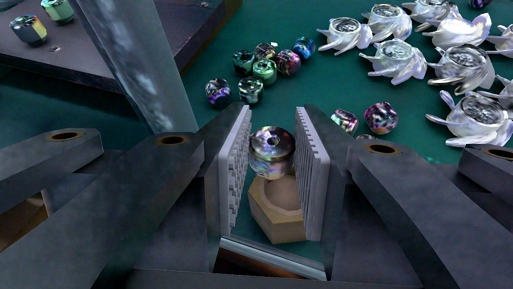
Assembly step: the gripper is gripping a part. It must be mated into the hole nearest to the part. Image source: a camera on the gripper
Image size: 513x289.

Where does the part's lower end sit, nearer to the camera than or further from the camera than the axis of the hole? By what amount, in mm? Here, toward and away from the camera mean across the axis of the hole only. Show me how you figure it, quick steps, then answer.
Bottom at [270, 167], hole at [288, 186]
Gap along the axis ≈ 19.6 mm
Pushed straight in, it lands at [271, 188]
Its miss has a component of 2.7 px nearer to the camera
Scale that way ≈ 1.82 px/mm
Offset = 2.7 / 1.82 = 1.5 mm
Answer: 1.5 mm nearer
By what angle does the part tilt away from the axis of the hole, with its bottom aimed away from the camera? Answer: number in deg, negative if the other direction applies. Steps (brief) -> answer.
If it were straight, the part would be seen about 31° from end-on
It's seen about 38° from end-on
Its tail end leans 38 - 31 = 7° further from the camera, so its bottom points nearer to the camera
Answer: -7
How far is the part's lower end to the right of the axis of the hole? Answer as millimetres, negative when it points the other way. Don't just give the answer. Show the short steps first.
Bottom at [270, 167], hole at [288, 186]
Gap along the axis ≈ 19.6 mm
Pushed straight in, it lands at [271, 188]
Its miss has a component of 17.7 px to the left
Scale that way ≈ 2.03 px/mm
Offset = 17.7 / 2.03 = 8.7 mm
Answer: -8.7
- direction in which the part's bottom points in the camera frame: [-0.01, 0.68, 0.73]
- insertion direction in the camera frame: [0.05, 0.59, 0.80]
